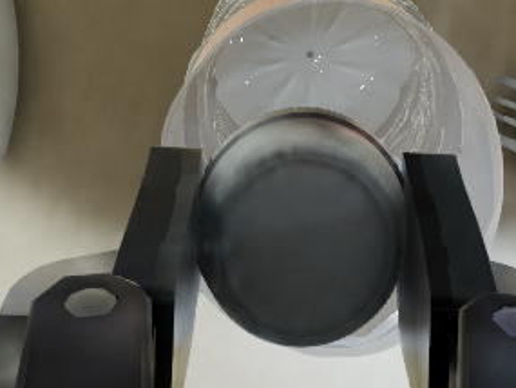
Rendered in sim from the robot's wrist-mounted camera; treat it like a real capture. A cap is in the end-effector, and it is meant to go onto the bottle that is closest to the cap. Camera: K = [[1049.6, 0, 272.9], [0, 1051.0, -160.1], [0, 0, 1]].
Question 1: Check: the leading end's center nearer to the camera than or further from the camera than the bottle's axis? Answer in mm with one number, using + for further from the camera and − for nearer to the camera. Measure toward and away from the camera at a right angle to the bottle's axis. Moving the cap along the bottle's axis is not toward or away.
-10

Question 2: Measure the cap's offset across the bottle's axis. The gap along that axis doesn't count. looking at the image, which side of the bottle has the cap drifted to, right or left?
left

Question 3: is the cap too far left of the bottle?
yes

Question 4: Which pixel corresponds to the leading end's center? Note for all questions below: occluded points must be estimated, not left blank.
[301, 216]

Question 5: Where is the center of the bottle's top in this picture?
[342, 263]

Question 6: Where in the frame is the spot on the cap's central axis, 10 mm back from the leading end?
[303, 243]

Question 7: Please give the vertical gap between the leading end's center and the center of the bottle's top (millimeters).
9

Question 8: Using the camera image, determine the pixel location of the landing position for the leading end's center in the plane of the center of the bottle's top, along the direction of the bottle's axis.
[299, 198]

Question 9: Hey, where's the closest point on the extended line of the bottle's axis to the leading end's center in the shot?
[346, 286]

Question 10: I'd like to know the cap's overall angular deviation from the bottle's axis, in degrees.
1.3
